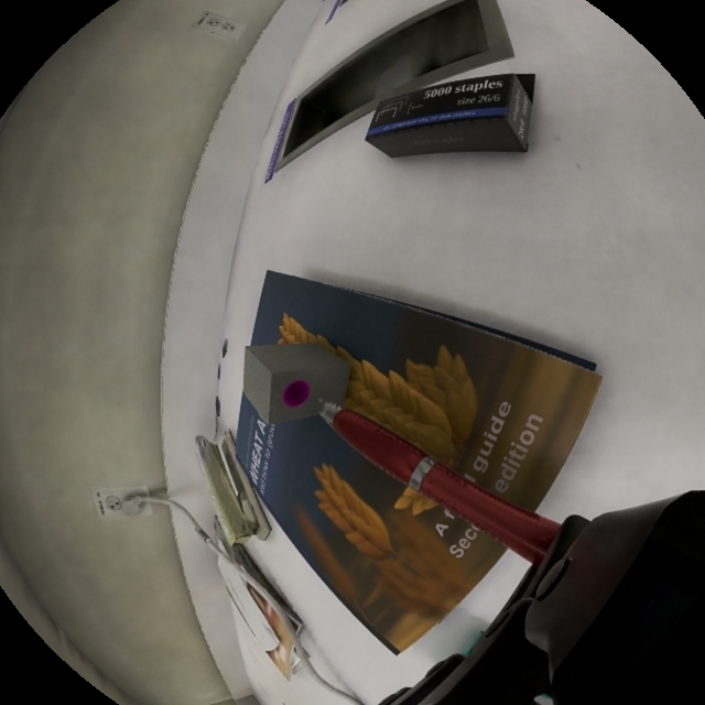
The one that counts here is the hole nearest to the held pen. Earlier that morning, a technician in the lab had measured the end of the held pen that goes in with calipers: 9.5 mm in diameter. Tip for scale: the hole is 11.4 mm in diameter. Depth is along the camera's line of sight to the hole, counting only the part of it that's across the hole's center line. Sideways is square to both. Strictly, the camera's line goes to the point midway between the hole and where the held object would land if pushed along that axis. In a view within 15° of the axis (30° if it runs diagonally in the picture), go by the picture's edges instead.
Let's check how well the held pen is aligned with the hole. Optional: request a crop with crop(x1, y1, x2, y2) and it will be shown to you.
crop(260, 330, 400, 470)
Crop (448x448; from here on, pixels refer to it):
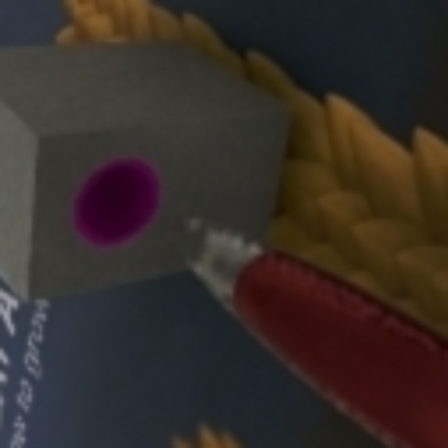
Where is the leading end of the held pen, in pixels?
(186,231)
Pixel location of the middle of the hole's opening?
(117,203)
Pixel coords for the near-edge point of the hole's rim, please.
(93,181)
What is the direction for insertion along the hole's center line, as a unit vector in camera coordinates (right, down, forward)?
[-0.62, -0.34, 0.71]
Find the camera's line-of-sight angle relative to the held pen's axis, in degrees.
47
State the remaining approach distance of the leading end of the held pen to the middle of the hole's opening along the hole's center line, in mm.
13 mm
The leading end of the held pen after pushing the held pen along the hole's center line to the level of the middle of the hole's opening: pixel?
(135,187)
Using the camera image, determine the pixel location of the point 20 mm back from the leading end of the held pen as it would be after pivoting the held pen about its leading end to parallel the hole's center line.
(278,310)
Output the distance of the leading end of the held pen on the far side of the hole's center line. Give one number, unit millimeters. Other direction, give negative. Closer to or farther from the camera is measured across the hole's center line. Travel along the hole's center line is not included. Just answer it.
1
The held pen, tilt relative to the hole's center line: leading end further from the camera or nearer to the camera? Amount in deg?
2 deg nearer
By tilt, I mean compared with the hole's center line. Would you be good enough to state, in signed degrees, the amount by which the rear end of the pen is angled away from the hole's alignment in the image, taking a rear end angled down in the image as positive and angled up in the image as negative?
-4°
